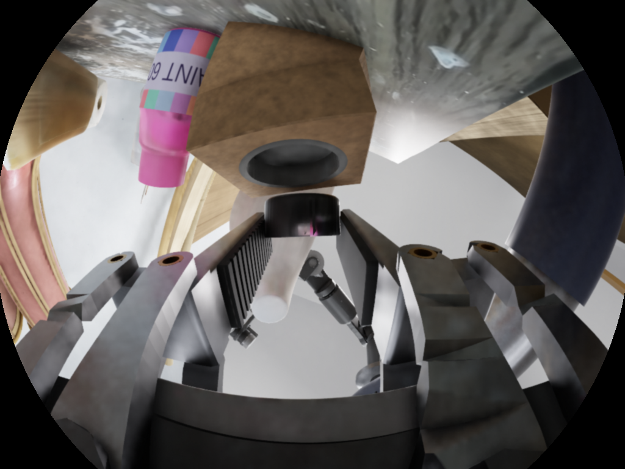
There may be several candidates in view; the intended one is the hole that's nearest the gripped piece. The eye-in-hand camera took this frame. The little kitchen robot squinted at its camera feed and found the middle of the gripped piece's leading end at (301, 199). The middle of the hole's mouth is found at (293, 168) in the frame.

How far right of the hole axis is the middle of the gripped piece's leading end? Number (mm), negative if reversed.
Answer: 3

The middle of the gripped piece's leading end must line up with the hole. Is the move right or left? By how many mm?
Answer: left, 3 mm

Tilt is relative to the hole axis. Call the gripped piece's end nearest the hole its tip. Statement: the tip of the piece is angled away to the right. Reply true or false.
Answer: true

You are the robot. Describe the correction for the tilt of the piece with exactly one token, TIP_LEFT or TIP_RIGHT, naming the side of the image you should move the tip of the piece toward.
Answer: TIP_LEFT

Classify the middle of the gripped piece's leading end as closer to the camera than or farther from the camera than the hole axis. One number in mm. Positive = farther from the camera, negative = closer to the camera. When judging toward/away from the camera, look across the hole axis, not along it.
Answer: 18

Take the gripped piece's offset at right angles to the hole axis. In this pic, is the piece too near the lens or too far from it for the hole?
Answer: Too far

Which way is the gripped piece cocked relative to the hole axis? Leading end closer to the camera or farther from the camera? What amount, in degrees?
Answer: closer, 8.0°
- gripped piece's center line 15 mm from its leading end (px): (302, 231)
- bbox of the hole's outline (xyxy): [246, 143, 339, 185]
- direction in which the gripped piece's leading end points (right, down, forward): [-0.04, -1.00, 0.00]
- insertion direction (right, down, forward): [-0.09, -0.99, 0.14]
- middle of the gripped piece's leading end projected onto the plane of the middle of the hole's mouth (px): (300, 183)
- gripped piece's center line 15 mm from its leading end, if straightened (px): (304, 230)
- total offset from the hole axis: 18 mm
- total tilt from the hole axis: 8.4°
